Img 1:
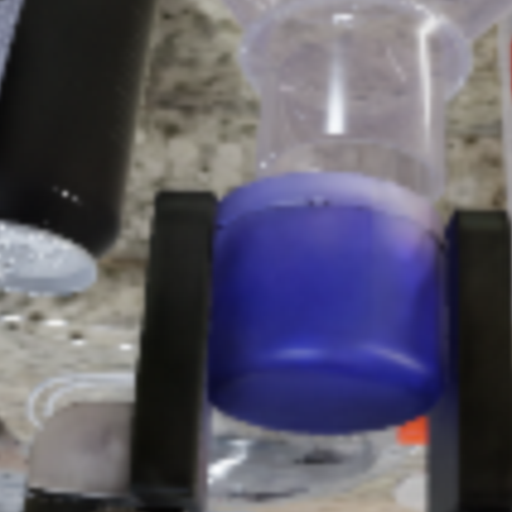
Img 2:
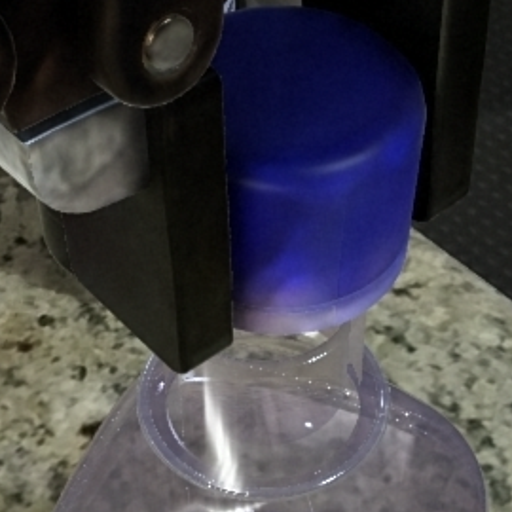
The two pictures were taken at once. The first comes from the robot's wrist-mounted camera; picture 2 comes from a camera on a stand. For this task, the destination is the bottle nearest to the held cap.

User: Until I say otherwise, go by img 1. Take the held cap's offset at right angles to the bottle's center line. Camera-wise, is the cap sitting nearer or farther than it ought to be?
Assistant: farther

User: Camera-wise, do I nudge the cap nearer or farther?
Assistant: nearer

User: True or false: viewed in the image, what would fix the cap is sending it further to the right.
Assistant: True

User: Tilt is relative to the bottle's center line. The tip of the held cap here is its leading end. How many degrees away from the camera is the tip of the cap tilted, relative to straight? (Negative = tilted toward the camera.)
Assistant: 4°

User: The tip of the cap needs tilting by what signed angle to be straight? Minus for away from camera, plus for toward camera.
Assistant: +4°
